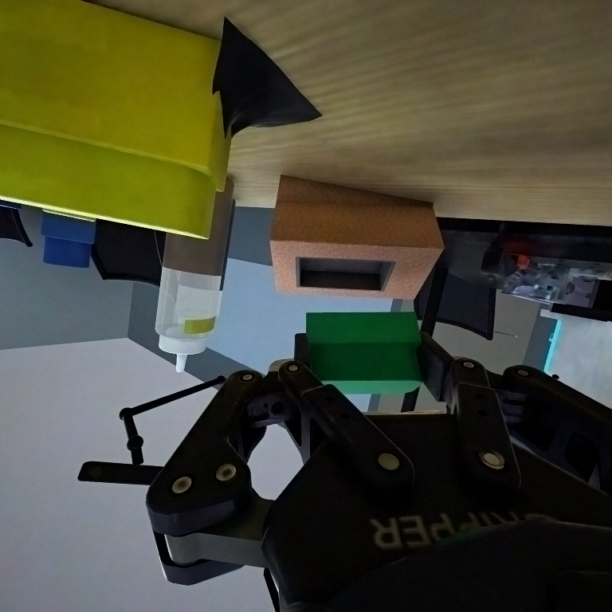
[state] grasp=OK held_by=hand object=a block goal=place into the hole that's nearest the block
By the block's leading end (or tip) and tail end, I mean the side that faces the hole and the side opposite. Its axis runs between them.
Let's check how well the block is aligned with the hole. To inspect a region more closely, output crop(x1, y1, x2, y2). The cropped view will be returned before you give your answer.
crop(260, 130, 500, 370)
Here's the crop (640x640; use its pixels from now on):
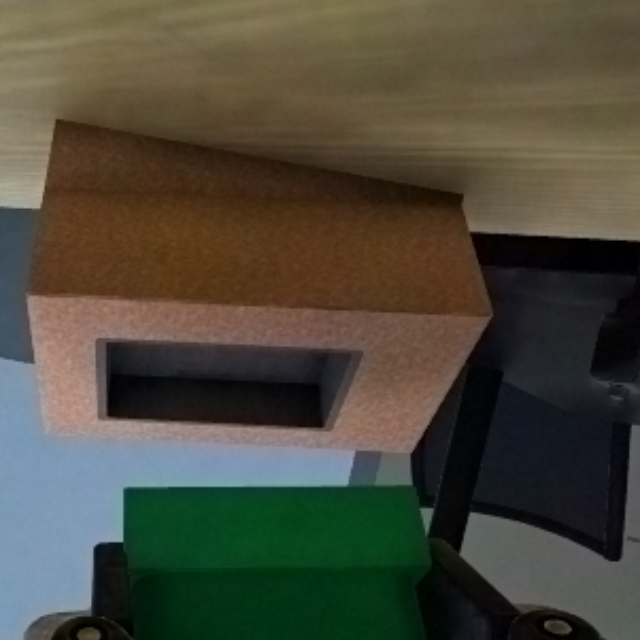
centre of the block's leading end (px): (259, 519)
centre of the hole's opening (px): (221, 387)
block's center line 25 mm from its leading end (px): (270, 623)
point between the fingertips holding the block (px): (261, 568)
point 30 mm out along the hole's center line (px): (223, 477)
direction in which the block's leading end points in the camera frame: [-0.01, -0.86, 0.51]
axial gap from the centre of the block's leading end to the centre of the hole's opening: 48.7 mm
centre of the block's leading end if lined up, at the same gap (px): (224, 541)
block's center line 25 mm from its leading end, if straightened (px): (264, 621)
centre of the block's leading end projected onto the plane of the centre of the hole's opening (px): (251, 360)
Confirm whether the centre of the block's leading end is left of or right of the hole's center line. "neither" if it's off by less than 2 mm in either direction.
right
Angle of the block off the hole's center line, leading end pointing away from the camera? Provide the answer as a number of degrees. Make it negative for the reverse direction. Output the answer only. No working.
-3
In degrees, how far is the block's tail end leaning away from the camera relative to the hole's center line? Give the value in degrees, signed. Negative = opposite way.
3
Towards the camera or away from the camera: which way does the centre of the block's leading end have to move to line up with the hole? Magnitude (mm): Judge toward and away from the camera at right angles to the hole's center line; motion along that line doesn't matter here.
away, 10.7 mm
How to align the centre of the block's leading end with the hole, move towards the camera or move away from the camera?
away
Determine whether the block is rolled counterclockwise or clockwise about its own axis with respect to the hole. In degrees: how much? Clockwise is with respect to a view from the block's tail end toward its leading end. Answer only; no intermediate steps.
counterclockwise, 1°
